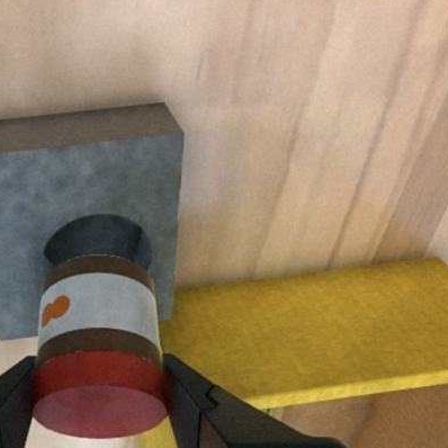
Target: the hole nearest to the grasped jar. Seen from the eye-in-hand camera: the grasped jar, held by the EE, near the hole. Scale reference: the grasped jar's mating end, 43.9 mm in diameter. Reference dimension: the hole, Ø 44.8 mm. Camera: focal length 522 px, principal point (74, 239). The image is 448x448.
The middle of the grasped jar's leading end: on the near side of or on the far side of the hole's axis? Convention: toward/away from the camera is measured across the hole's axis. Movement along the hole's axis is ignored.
far side
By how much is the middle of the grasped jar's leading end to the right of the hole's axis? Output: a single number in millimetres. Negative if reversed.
-2.1
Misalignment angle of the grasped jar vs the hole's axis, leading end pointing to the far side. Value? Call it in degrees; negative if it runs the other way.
-11
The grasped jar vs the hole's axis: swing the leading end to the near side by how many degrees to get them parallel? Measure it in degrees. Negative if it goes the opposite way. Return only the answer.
-11
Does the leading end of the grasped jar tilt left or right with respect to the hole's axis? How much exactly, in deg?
10 deg right
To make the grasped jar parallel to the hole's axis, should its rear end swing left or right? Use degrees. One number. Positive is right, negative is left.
10
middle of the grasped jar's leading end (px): (97, 286)
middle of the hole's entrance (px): (97, 260)
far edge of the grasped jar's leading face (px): (106, 315)
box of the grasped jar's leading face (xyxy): [43, 252, 152, 315]
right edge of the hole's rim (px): (152, 248)
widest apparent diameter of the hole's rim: 112 px
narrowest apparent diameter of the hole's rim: 86 px
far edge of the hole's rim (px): (106, 300)
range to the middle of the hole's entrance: 20.9 cm
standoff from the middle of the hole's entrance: 7.8 mm
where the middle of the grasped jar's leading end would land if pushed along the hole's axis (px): (94, 273)
